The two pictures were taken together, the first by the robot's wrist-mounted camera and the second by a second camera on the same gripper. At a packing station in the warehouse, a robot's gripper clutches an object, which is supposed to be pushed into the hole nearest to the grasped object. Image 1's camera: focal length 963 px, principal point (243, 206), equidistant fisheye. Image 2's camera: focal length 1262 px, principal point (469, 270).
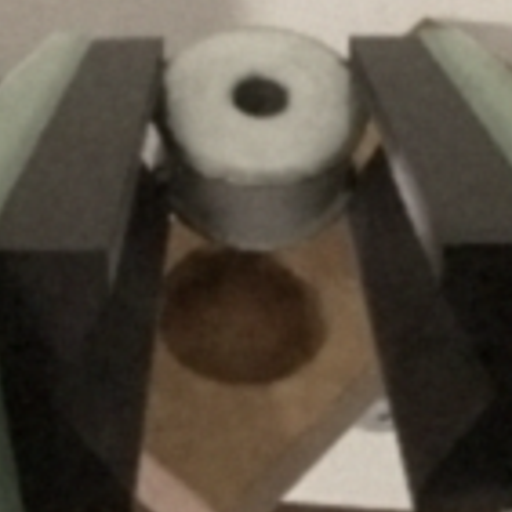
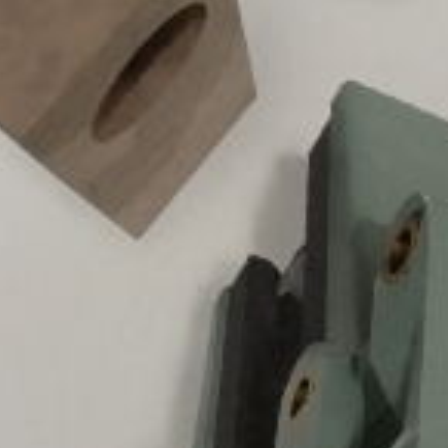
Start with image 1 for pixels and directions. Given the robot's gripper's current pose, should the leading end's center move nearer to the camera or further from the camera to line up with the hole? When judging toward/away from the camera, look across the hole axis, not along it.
further
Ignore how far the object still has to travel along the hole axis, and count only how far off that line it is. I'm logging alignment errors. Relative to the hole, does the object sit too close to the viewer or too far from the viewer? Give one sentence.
It sits too close to the viewer.
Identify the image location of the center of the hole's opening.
(243, 308)
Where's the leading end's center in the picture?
(255, 170)
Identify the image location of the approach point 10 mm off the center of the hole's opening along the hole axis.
(246, 265)
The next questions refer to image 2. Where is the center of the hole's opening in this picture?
(150, 73)
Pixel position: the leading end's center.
(322, 226)
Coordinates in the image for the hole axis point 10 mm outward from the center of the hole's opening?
(208, 119)
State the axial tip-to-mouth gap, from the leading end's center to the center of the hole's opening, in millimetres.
32
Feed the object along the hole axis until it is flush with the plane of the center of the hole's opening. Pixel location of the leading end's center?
(138, 81)
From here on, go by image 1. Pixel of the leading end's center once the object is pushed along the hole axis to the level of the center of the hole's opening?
(245, 326)
